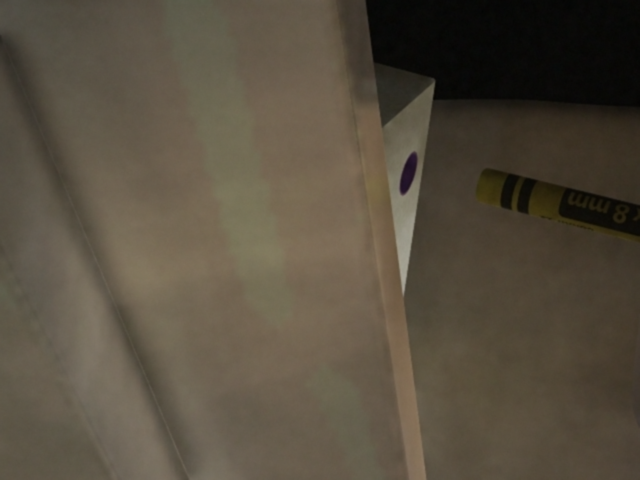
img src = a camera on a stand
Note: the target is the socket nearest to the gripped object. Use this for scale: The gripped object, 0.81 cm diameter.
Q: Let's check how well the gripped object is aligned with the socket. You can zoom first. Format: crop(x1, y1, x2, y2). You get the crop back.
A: crop(330, 10, 620, 300)
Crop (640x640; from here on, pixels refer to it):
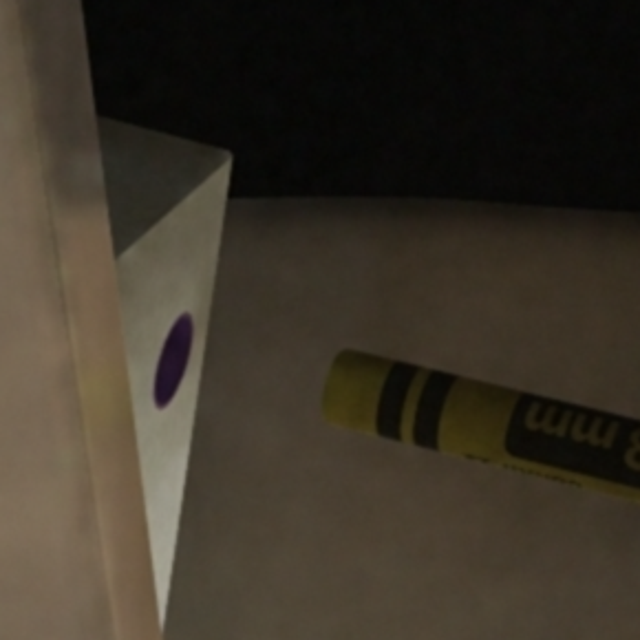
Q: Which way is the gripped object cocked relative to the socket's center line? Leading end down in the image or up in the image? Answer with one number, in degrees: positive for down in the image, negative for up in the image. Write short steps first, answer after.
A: Leading end at [335, 385]
30 mm back along its center line: [614, 455]
If it were straight, that would be at [614, 466]
The difference has a component of 10.5 px up in the image
At about 9.97 px/mm, that's 10.5 / 9.97 = 1.1 mm
Its rear end leans asin(1.1 / 30) = 2° that way, so its leading end points down in the image
Answer: 2
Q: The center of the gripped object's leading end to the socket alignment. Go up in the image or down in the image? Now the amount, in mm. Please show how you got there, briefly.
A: Leading end at [335, 385], socket at [173, 360]
Gap along the axis ≈ 16.9 mm
Pushed straight in, it lands at [184, 341]
Its miss has a component of 21.5 px up in the image
Scale that way ≈ 9.53 px/mm
Offset = 21.5 / 9.53 = 2.3 mm
Answer: 2.3 mm down
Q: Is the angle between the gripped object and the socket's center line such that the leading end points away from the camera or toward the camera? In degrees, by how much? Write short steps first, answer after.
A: If it were straight, the gripped object would be seen about 76° from end-on
It's seen about 73° from end-on
Its rear end leans 76 - 73 = 3° toward the camera, so its leading end points away from the camera
Answer: 3 degrees away
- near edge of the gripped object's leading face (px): [324, 382]
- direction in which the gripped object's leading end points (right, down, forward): [-0.89, -0.25, 0.38]
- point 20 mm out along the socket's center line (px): [352, 413]
